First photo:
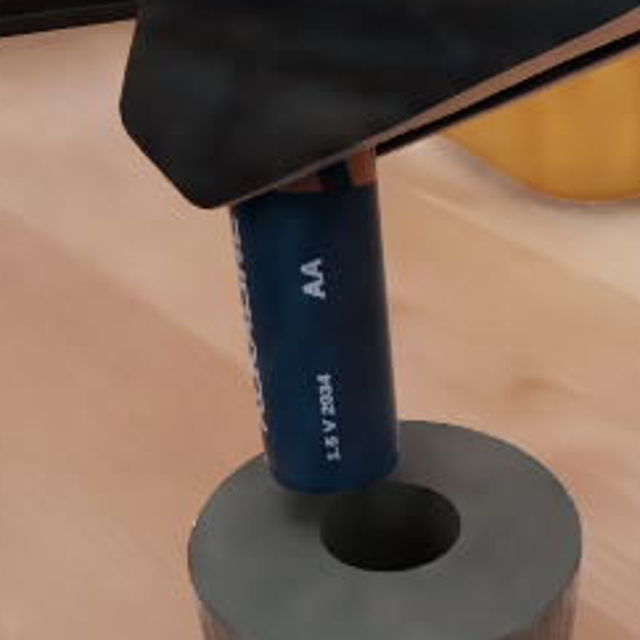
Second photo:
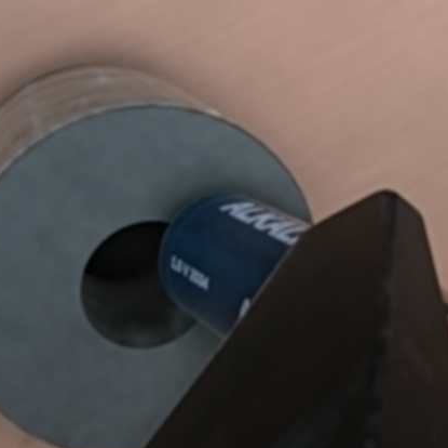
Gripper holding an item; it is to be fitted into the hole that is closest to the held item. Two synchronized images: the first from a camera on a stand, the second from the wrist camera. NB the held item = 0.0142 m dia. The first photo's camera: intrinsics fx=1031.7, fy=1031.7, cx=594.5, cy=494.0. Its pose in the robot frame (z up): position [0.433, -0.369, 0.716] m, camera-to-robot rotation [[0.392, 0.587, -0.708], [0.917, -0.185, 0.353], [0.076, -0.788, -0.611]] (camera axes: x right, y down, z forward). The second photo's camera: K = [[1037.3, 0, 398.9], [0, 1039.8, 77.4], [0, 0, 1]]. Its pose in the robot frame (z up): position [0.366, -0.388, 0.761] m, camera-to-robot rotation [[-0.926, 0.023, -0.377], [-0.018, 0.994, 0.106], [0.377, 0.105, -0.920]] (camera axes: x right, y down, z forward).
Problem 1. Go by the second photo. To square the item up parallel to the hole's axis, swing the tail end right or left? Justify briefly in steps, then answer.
Leading end at [216, 252]
10 mm back along its center line: [256, 276]
If it were straight, that would be at [237, 277]
The difference has a component of 20.2 px right
At about 9.42 px/mm, that's 20.2 / 9.42 = 2.1 mm
Its tail end leans asin(2.1 / 10) = 12° that way, so its leading end points left
Answer: Left
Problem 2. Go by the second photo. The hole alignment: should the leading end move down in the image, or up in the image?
Down
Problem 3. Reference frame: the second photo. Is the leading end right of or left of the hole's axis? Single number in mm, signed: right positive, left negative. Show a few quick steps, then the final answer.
Leading end at [216, 252], hole at [148, 285]
Gap along the axis ≈ 3.5 mm
Pushed straight in, it lands at [210, 244]
Its miss has a component of 62.9 px right
Scale that way ≈ 8.78 px/mm
Offset = 62.9 / 8.78 = 7.2 mm
Answer: 7.2
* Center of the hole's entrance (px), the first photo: [390, 525]
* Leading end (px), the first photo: [335, 468]
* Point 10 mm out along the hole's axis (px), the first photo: [386, 449]
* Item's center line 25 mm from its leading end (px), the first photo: [308, 235]
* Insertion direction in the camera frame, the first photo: [-0.08, 0.79, 0.61]
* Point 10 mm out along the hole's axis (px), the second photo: [163, 312]
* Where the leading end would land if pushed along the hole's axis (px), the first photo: [338, 493]
